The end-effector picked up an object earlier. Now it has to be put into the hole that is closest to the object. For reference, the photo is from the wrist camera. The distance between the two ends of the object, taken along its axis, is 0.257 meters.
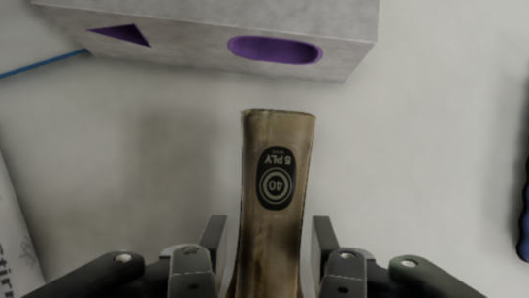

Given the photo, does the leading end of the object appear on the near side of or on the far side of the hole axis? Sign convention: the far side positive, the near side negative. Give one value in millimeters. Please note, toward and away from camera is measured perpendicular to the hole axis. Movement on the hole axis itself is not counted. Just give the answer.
-1
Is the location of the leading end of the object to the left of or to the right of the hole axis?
right
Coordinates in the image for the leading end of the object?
(278, 112)
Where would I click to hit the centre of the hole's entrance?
(275, 51)
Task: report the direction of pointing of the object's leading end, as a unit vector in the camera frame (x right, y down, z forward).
[0.08, -0.99, 0.14]
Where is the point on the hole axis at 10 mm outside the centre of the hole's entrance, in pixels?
(273, 72)
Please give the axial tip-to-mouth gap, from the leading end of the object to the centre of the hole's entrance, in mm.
28 mm
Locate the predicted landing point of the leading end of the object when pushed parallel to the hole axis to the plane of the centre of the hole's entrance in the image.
(284, 51)
